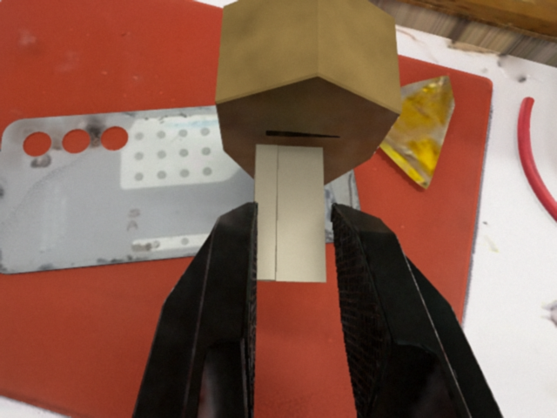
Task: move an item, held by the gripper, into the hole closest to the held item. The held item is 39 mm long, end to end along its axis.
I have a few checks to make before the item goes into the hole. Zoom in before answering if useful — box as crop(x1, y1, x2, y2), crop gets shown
crop(190, 80, 420, 310)
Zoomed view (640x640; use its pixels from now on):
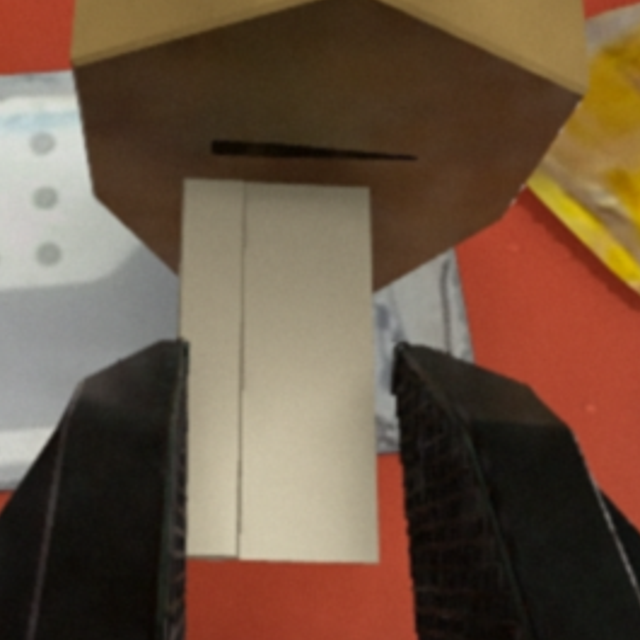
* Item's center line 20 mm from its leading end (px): (275, 366)
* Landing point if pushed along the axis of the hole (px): (277, 167)
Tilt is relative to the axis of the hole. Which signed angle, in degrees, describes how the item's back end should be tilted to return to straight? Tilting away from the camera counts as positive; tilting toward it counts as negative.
+2°
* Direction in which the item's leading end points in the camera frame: [0.02, -0.94, 0.33]
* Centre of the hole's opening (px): (314, 152)
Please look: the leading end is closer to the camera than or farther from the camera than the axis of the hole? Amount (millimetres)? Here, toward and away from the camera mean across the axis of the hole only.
3.2 mm farther
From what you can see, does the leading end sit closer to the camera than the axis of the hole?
No
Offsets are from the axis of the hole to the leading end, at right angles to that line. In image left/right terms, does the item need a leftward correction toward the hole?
No
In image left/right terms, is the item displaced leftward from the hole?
Yes
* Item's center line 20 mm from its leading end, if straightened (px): (273, 368)
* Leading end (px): (276, 184)
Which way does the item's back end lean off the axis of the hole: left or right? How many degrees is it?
1° right
